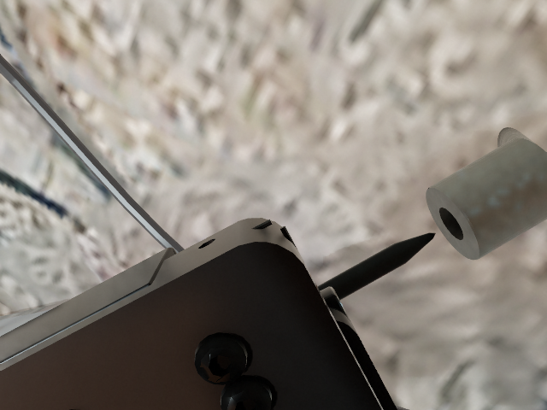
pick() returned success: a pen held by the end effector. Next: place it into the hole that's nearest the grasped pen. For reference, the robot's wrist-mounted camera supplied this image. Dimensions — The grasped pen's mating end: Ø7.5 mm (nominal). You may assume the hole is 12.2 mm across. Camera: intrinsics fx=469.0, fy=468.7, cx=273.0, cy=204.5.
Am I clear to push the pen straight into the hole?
No. Move the pen 3.0 mm toward the viewer. Then guide it straight in.

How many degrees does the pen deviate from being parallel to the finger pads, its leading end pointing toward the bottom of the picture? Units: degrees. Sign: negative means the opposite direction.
0

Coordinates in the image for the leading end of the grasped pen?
(436, 232)

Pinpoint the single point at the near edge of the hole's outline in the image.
(456, 220)

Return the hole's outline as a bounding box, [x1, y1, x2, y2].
[439, 207, 463, 240]

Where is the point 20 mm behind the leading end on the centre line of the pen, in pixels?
(383, 262)

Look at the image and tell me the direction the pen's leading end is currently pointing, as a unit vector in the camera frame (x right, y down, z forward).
[0.87, -0.48, 0.03]
